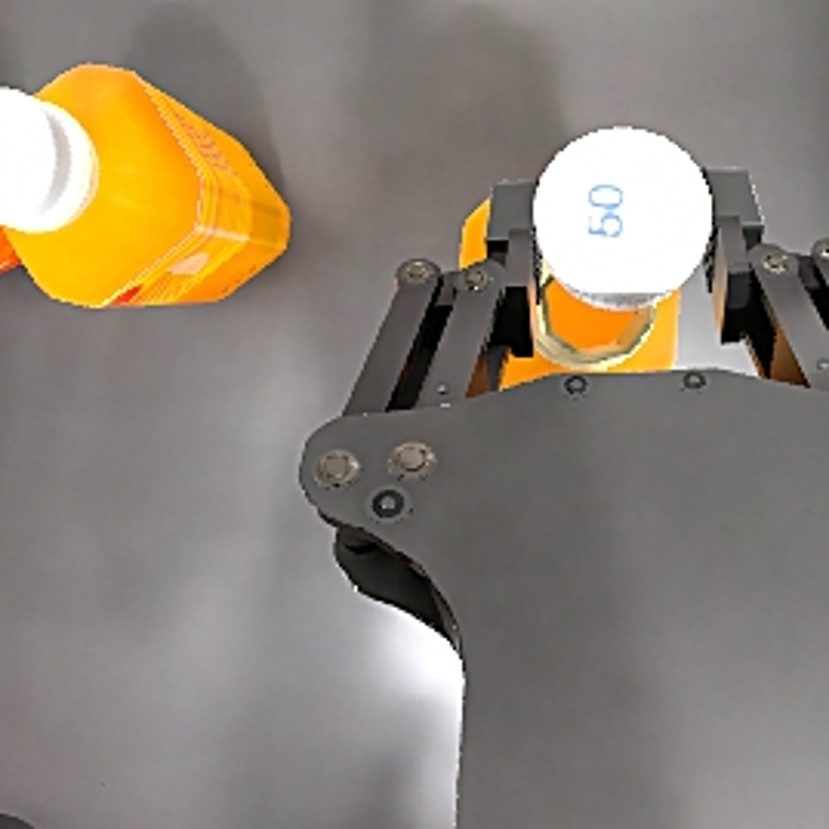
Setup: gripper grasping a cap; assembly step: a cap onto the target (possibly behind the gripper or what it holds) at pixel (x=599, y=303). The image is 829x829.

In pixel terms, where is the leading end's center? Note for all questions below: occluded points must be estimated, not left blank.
(621, 229)
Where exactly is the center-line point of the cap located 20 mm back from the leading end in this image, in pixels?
(622, 212)
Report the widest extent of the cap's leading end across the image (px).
163 px
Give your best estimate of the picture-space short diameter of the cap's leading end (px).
158 px
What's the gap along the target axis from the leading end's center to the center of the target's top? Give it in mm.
Can't tell exactly when looking along the axis: roughly 6 to 27 mm. A side view would help.
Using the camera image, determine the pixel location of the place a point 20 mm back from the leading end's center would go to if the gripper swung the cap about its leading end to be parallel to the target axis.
(640, 223)
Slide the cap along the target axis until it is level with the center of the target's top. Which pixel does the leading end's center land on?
(605, 234)
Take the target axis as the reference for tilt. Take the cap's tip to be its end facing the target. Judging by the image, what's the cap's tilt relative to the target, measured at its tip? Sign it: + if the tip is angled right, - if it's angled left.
9°
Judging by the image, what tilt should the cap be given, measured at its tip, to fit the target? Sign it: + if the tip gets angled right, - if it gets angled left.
-9°
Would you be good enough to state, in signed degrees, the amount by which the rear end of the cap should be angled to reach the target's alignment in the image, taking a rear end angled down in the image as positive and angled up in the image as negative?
+6°
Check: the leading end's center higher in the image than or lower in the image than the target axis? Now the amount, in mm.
higher, 15 mm
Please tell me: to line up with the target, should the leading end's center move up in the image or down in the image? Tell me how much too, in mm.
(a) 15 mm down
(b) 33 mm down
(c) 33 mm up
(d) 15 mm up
a
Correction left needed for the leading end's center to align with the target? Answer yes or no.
yes
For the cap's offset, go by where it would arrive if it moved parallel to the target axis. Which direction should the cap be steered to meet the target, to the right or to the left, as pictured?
It should be steered to the left.
